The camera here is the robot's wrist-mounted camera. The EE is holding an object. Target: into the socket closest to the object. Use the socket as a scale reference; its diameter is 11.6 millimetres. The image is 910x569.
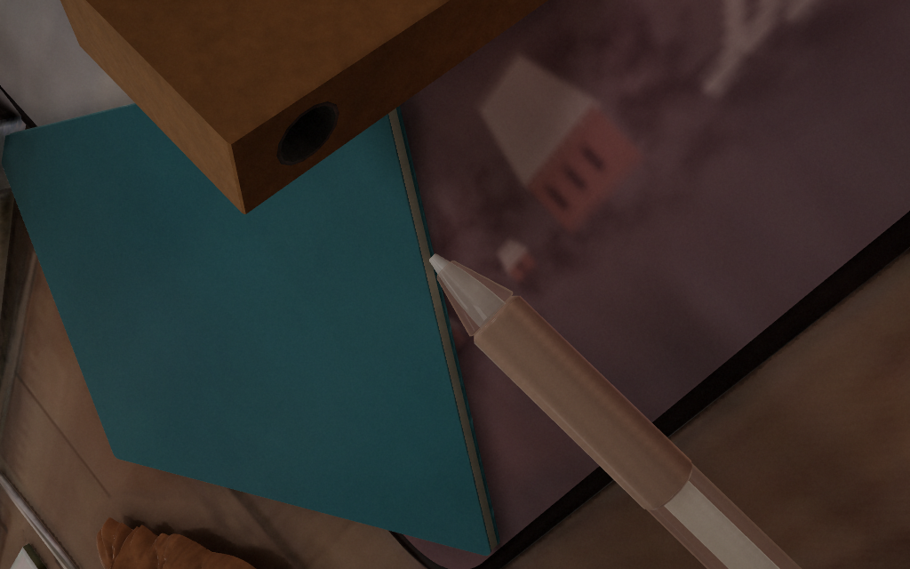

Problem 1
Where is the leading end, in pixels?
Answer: [432, 256]
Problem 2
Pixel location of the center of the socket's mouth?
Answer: [308, 134]
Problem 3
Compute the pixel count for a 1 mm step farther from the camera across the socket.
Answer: 2.9
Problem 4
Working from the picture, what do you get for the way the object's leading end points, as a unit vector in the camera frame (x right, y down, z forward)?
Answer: [-0.72, -0.69, 0.08]
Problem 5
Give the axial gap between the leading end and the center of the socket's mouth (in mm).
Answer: 28.5 mm
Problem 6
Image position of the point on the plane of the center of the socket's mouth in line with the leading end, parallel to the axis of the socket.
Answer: [313, 141]
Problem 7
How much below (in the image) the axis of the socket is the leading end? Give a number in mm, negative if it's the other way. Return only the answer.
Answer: 0.3
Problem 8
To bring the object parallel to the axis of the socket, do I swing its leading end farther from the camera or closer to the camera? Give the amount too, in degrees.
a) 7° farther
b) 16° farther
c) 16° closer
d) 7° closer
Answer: a
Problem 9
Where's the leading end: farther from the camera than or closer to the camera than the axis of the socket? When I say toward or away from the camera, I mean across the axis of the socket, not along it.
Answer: Farther
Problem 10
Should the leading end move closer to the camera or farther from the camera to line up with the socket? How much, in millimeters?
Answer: Closer, 2.9 mm
